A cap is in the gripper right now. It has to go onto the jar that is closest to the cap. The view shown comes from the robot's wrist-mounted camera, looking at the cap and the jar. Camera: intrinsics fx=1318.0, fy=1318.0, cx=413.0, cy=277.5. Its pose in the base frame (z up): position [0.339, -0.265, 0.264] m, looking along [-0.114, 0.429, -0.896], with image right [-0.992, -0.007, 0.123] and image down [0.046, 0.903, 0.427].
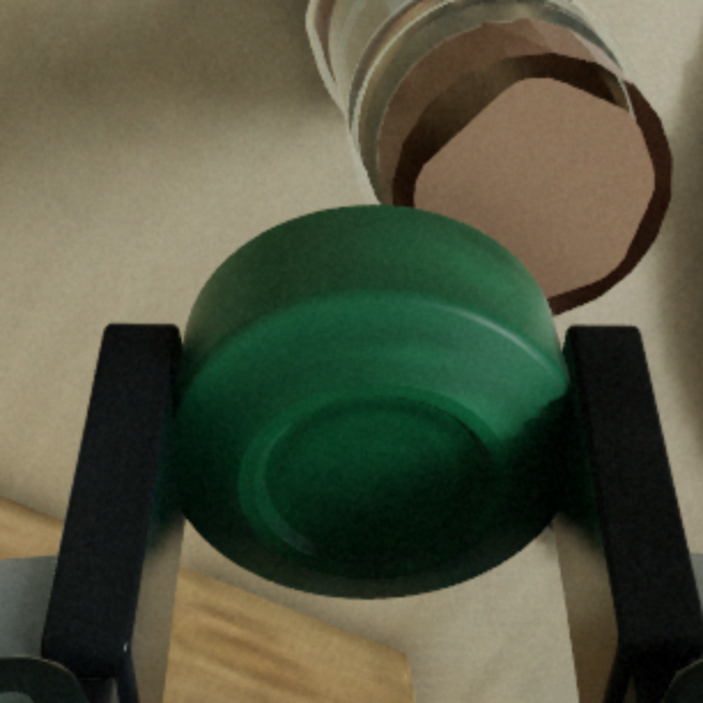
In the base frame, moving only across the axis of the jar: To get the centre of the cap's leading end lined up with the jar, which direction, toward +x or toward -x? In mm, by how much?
-x, 23 mm
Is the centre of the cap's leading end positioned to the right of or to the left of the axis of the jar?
Left
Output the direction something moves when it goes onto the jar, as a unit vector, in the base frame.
[0.00, 0.00, -1.00]
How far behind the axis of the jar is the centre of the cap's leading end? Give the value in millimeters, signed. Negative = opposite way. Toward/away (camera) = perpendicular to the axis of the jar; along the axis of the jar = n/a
1
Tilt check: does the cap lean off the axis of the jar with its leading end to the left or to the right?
Right
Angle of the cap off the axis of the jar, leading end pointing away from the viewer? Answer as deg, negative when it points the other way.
-9
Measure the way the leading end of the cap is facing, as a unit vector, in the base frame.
[-0.07, -0.18, -0.98]
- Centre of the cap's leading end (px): (371, 359)
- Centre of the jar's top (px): (537, 198)
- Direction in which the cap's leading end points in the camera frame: [-0.05, -0.59, 0.81]
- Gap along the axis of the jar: 23 mm
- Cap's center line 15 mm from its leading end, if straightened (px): (385, 433)
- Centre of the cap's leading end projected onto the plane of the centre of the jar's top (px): (353, 269)
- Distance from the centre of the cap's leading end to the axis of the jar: 24 mm
